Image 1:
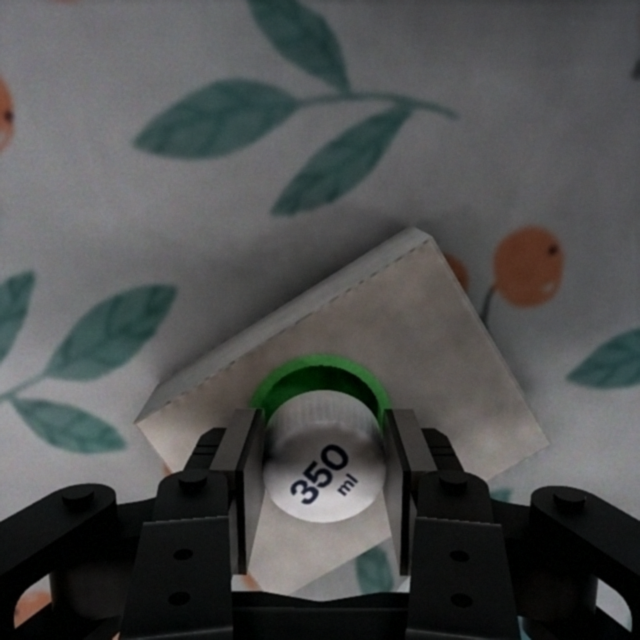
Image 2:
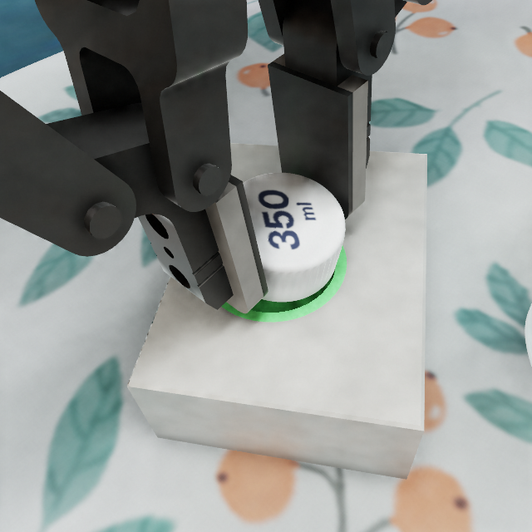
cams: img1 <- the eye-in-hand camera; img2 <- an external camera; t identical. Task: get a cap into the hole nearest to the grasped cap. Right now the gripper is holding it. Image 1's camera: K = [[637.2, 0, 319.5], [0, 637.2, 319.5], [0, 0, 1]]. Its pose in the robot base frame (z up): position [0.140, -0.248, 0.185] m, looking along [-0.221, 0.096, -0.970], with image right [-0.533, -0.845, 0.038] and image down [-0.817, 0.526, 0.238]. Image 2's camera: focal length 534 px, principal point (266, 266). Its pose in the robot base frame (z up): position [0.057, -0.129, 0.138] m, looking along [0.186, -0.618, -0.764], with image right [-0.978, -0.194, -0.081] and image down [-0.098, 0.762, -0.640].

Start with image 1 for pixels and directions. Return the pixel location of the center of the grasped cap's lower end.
(322, 439)

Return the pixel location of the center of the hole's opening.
(320, 425)

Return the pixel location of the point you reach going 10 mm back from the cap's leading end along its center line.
(324, 464)

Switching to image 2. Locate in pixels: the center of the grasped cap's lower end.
(279, 251)

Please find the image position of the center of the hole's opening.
(273, 261)

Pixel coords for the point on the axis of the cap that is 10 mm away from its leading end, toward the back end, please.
(282, 228)

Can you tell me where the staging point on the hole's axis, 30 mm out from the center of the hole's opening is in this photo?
(264, 174)

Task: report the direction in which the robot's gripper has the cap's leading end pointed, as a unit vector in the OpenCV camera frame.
[-0.06, 0.54, 0.84]

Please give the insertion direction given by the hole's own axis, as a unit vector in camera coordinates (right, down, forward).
[0.08, 0.64, 0.76]

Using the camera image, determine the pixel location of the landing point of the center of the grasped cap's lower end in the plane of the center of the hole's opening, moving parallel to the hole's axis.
(280, 264)

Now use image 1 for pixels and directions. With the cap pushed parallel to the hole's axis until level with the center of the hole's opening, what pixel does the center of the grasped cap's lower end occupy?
(321, 431)

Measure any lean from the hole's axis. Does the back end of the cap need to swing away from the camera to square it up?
No

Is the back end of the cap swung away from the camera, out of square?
Yes

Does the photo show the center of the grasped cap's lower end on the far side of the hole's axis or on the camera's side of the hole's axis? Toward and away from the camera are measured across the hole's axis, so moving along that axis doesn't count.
far side

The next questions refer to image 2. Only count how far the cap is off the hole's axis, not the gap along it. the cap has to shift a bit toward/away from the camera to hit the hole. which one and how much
away, 1.1 mm

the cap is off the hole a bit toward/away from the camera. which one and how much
toward, 1.1 mm
